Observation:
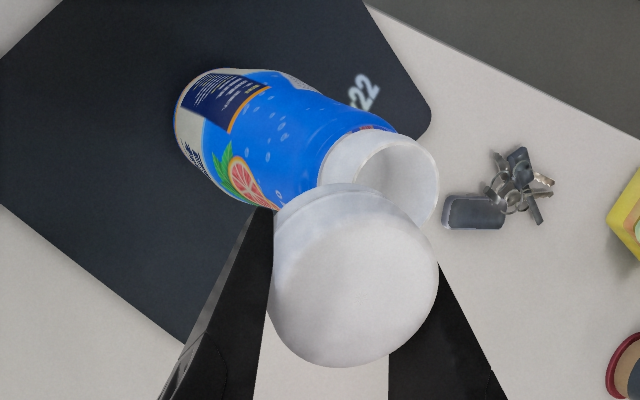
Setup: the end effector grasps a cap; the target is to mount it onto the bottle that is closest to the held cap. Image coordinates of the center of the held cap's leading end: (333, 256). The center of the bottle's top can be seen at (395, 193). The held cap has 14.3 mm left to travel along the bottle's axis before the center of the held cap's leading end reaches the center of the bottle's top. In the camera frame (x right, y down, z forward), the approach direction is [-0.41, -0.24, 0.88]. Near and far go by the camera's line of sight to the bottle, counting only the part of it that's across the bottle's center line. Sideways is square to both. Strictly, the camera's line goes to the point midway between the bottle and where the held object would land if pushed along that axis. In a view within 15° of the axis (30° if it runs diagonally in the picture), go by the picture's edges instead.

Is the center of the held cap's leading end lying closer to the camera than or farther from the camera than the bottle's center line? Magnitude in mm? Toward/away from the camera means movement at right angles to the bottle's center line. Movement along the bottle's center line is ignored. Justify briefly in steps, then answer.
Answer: Leading end at (333, 256), bottle at (395, 193)
Gap along the axis ≈ 14.3 mm
Pushed straight on, it lands at (311, 238)
Its miss has a component of 50.2 px closer to the camera
Scale that way ≈ 2.91 px/mm
Offset = 50.2 / 2.91 = 17.3 mm
Answer: Closer, 17.3 mm
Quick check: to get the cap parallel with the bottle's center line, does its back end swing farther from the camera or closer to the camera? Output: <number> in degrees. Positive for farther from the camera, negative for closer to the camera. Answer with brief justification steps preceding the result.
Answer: Leading end at (333, 256)
20 mm back along its center line: (360, 297)
If it were straight, that would be at (373, 286)
The difference has a component of 4.7 px closer to the camera
At about 3.62 px/mm, that's 4.7 / 3.62 = 1.3 mm
Its back end leans asin(1.3 / 20) = 4° that way, so its leading end points farther from the camera
Answer: +4
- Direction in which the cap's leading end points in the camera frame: [-0.27, -0.36, 0.89]
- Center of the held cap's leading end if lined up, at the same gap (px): (423, 205)
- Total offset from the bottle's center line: 29.1 mm
